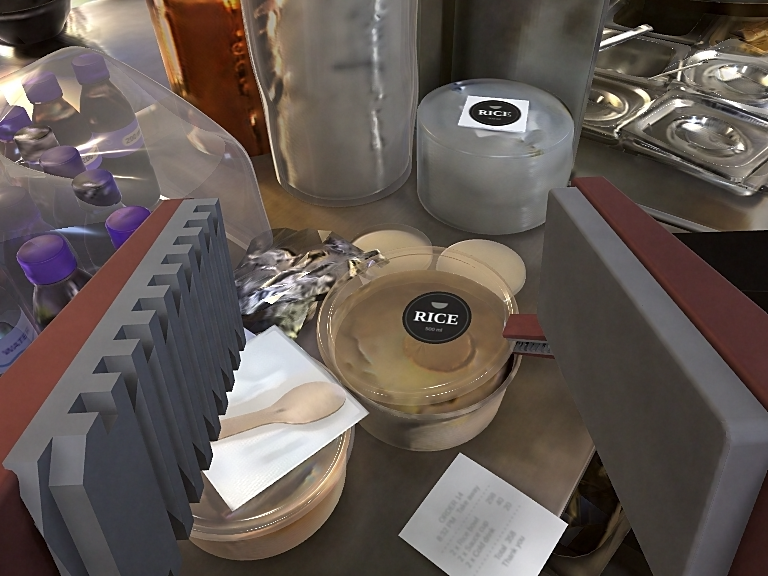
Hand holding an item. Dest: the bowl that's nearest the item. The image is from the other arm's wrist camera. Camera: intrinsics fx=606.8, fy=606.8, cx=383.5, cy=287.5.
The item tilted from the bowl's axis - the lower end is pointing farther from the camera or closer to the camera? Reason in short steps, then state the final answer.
Lower end at (416, 318)
10 mm back along its center line: (414, 309)
If it were straight, that would be at (416, 309)
The difference has a component of 0.3 px closer to the camera
At about 1.0 px/mm, that's 0.3 / 1.0 = 0.3 mm
Its top leans asin(0.3 / 10) = 2° that way, so its lower end points farther from the camera
So: farther

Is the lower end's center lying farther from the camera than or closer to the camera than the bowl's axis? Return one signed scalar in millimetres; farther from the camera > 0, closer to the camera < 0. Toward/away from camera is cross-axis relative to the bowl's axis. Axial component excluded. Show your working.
Lower end at (416, 318), bowl at (424, 334)
Gap along the axis ≈ 10.5 mm
Pushed straight on, it lands at (416, 328)
Its miss has a component of 6.1 px farther from the camera
Scale that way ≈ 1.01 px/mm
Offset = 6.1 / 1.01 = 6.0 mm
So: 6.0

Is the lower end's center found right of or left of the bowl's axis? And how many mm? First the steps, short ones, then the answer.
Lower end at (416, 318), bowl at (424, 334)
Gap along the axis ≈ 10.5 mm
Pushed straight on, it lands at (416, 328)
Its miss has a component of 8.2 px left
Scale that way ≈ 1.34 px/mm
Offset = 8.2 / 1.34 = 6.1 mm
So: left, 6.1 mm
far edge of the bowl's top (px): (425, 268)
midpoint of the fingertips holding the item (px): (511, 333)
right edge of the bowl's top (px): (522, 337)
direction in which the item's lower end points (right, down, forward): [0.12, 0.69, 0.72]
